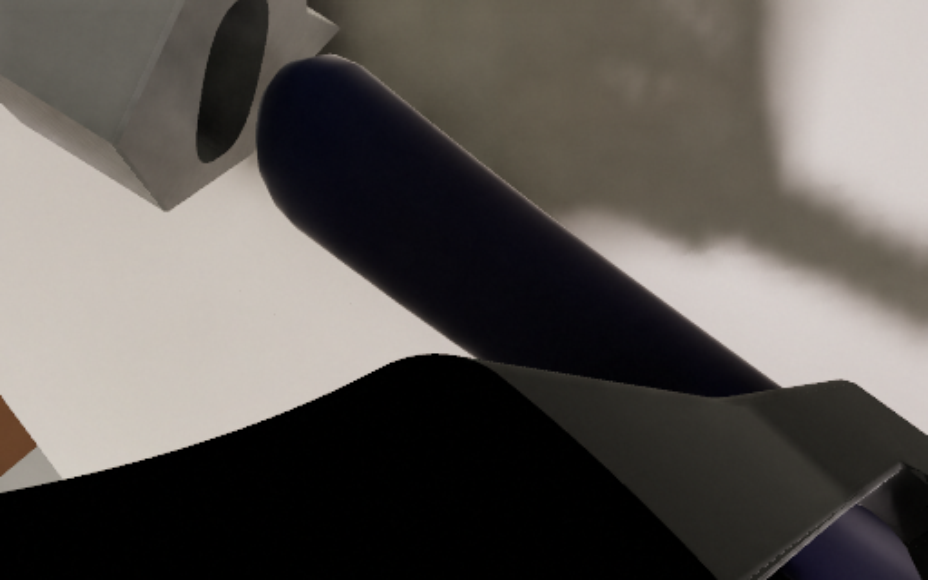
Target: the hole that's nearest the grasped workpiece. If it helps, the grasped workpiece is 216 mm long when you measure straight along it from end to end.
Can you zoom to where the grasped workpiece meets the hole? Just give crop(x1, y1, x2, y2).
crop(100, 0, 630, 530)
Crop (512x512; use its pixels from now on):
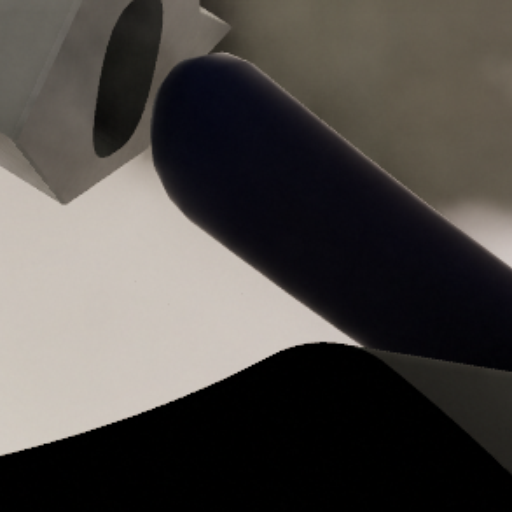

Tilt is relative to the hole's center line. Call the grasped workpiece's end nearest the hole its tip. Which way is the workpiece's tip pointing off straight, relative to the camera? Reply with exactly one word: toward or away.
away

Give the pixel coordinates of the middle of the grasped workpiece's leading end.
(169, 110)

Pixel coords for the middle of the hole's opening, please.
(127, 82)

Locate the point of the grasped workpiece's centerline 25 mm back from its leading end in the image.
(295, 204)

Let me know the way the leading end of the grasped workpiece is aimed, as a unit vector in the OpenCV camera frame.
[-0.77, -0.58, 0.24]

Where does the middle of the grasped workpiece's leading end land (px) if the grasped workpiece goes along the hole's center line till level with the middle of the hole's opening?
(127, 84)

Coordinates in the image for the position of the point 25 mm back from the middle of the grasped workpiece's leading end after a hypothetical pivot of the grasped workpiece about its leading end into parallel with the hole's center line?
(312, 202)
